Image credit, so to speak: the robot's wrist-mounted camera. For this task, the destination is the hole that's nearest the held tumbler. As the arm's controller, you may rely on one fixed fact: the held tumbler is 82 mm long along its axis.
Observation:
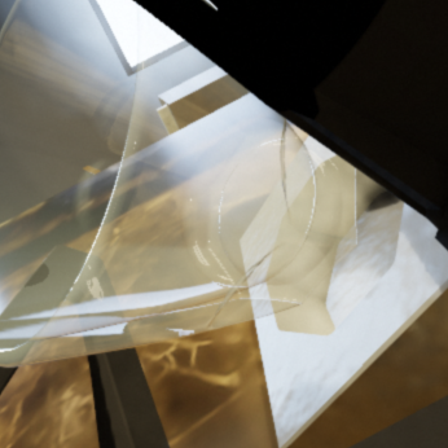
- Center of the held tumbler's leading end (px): (273, 210)
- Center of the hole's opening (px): (323, 234)
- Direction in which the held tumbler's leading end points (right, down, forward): [0.70, 0.17, 0.70]
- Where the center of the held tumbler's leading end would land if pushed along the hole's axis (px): (324, 234)
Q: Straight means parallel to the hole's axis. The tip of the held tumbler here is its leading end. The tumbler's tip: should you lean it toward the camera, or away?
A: toward
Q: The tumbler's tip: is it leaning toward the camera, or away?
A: away
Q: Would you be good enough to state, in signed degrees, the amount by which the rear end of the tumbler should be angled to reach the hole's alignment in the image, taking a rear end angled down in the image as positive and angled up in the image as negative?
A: -5.5°
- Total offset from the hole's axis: 0.4 mm
